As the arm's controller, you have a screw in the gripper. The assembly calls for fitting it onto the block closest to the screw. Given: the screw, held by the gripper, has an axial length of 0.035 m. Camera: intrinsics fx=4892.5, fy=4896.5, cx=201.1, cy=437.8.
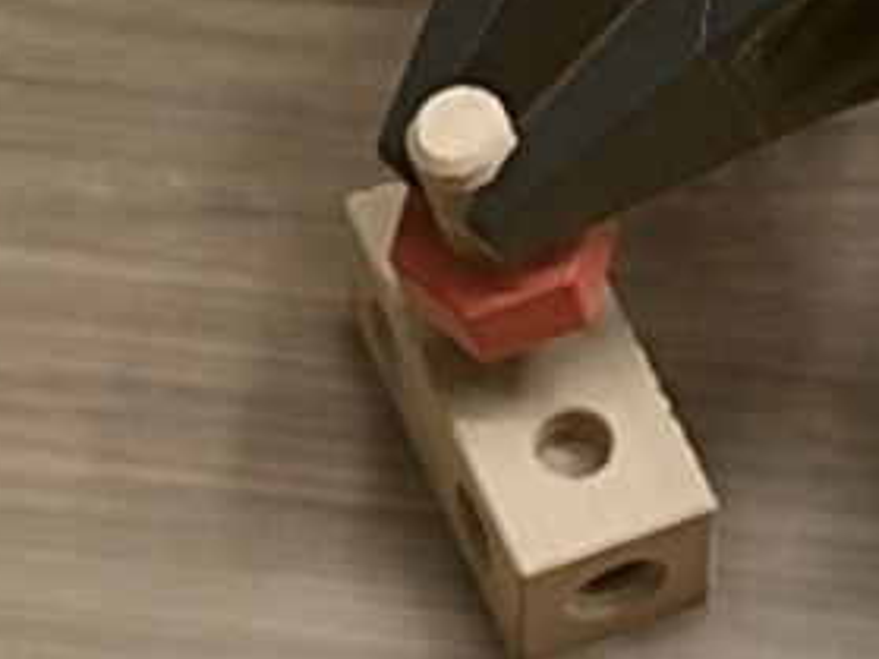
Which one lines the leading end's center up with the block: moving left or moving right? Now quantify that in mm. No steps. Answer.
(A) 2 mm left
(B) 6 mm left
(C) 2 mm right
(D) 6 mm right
C
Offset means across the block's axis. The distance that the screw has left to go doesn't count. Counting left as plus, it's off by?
2 mm
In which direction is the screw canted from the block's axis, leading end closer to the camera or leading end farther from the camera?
farther
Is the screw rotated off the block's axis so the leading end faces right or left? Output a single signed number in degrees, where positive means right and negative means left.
12
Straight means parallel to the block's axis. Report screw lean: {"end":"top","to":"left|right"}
{"end":"top","to":"left"}
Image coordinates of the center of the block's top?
x=527, y=347
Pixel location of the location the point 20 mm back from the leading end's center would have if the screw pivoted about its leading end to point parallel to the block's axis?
x=514, y=180
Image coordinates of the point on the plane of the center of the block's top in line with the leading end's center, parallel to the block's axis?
x=512, y=320
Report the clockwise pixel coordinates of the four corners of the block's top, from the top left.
x=340, y=195, x=533, y=128, x=720, y=504, x=520, y=577
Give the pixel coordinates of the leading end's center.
x=512, y=267
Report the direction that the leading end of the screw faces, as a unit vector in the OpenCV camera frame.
[0.25, 0.45, 0.86]
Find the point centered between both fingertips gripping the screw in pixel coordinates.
x=449, y=218
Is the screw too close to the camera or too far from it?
Too far
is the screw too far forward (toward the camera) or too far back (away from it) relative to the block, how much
too far back, 4 mm
